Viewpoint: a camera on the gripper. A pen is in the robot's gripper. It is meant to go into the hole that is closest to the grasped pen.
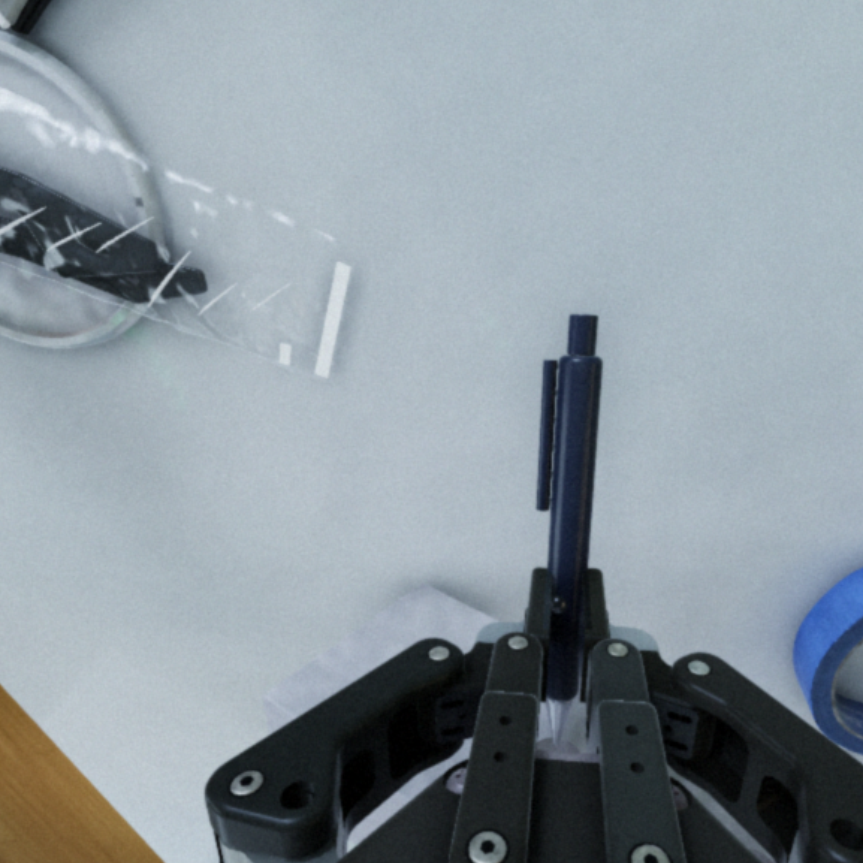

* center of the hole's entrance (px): [555, 760]
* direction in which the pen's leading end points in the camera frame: [-0.04, 0.97, 0.25]
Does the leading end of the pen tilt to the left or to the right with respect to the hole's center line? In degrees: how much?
3° right
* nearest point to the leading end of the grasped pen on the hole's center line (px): [557, 751]
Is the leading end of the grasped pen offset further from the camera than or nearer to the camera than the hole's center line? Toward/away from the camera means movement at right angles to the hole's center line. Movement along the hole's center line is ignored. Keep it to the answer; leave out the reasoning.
further
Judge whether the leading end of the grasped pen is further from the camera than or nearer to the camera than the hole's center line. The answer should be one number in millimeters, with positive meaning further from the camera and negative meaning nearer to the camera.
2.8
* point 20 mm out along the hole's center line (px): [561, 716]
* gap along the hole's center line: 4.3 mm
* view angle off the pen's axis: 53°
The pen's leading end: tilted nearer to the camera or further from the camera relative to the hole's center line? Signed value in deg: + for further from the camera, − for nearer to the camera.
-12
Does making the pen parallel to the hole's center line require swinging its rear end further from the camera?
no
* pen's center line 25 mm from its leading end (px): [560, 677]
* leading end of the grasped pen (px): [556, 743]
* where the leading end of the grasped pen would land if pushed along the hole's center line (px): [555, 752]
